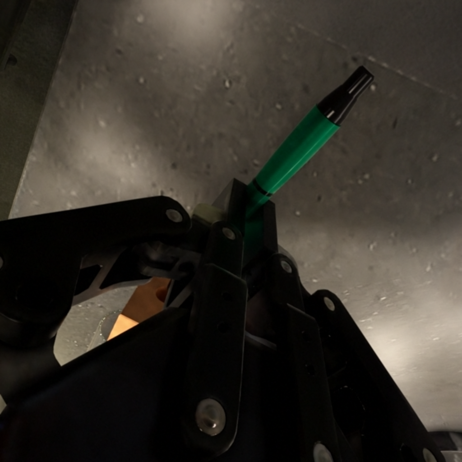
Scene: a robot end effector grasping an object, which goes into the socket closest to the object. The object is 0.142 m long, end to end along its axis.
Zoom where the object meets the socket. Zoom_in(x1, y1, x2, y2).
zoom_in(120, 250, 220, 350)
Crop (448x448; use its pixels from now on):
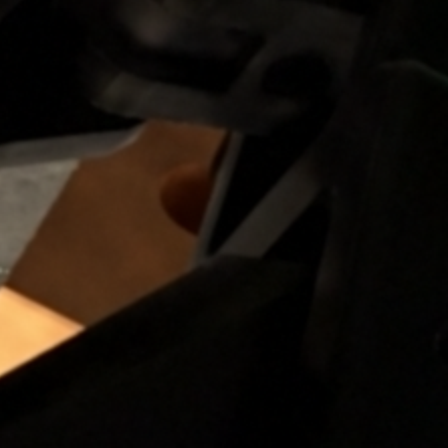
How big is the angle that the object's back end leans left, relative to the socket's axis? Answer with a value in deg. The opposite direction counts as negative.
-8
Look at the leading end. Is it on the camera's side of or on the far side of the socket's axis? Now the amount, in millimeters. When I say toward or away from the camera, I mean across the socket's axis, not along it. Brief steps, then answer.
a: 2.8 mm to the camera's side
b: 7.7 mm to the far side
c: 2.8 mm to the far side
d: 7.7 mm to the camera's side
Leading end at [220, 176], socket at [200, 201]
Gap along the axis ≈ 2.5 mm
Pushed straight in, it lands at [213, 187]
Its miss has a component of 17.6 px away from the camera
Scale that way ≈ 6.21 px/mm
Offset = 17.6 / 6.21 = 2.8 mm
Answer: c
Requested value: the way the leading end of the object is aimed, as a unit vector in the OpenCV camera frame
[-0.55, 0.59, 0.59]
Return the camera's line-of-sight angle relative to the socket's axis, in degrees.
40°
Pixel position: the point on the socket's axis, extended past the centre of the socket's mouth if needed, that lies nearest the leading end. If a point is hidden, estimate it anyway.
[207, 189]
